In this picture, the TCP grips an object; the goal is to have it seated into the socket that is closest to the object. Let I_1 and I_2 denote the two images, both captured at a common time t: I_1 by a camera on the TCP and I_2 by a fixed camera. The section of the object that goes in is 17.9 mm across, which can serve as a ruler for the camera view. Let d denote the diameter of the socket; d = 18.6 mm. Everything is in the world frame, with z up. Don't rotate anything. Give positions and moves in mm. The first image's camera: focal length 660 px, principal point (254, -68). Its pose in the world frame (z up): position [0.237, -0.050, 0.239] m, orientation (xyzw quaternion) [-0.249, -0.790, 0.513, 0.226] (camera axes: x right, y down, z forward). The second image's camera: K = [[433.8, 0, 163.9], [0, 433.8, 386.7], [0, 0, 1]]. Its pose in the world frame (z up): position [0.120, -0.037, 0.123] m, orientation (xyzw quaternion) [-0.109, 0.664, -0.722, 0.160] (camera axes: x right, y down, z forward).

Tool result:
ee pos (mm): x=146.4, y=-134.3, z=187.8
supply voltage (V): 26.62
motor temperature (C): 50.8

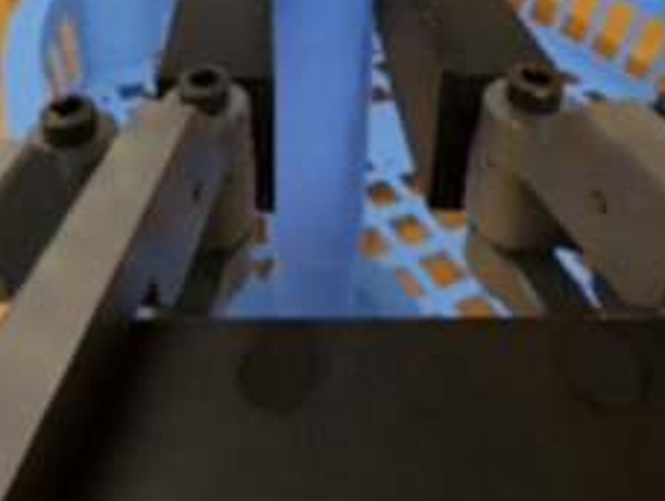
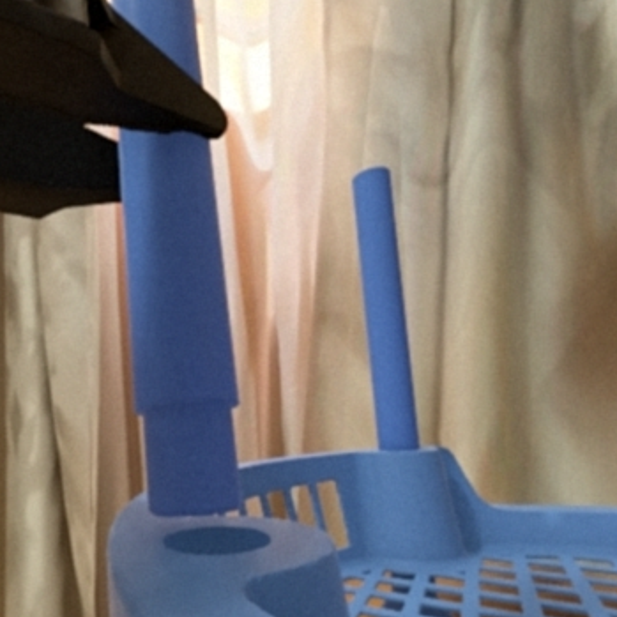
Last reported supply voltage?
26.62 V
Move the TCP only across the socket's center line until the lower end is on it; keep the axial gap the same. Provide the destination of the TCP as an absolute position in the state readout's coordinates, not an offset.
x=141.2, y=-129.3, z=187.8
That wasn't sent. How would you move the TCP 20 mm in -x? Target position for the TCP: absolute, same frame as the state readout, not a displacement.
x=126.4, y=-134.3, z=187.8
